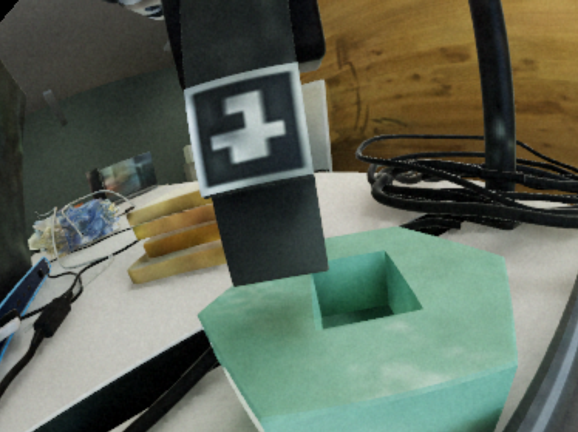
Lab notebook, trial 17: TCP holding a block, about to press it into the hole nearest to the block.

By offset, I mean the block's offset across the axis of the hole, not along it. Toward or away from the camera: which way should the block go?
Away from the camera
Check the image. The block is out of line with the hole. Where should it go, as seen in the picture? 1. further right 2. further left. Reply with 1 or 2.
1
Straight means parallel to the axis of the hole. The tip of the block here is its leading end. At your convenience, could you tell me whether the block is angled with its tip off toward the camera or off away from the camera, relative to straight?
Toward
